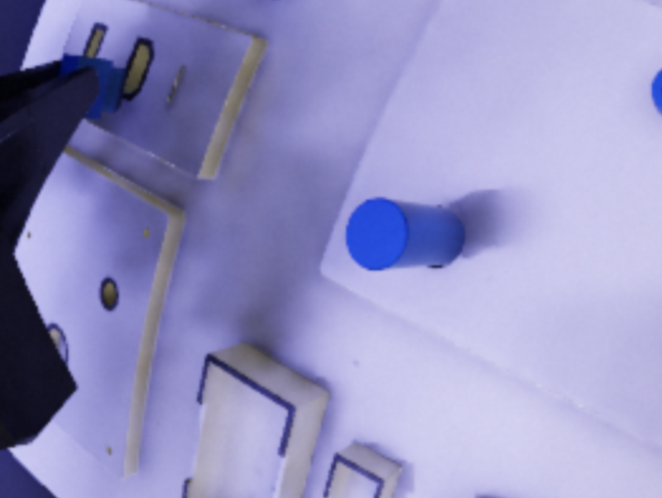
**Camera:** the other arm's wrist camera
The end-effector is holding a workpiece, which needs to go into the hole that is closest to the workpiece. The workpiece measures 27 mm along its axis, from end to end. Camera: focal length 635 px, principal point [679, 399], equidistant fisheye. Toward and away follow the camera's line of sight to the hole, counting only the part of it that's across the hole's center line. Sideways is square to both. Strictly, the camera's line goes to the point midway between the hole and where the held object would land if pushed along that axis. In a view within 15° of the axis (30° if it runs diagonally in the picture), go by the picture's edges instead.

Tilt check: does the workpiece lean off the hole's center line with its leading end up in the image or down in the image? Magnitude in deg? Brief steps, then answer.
Leading end at [118, 90]
10 mm back along its center line: [98, 88]
If it were straight, that would be at [98, 86]
The difference has a component of 1.8 px down in the image
At about 2.88 px/mm, that's 1.8 / 2.88 = 0.6 mm
Its back end leans asin(0.6 / 10) = 3° that way, so its leading end points up in the image
=> Up, 3°

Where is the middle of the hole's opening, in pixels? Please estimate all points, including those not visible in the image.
[136, 69]

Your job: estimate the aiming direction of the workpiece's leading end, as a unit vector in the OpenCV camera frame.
[0.03, -0.29, 0.96]

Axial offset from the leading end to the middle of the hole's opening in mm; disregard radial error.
5.4 mm

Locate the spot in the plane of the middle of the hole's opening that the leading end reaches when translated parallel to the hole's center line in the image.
[128, 92]
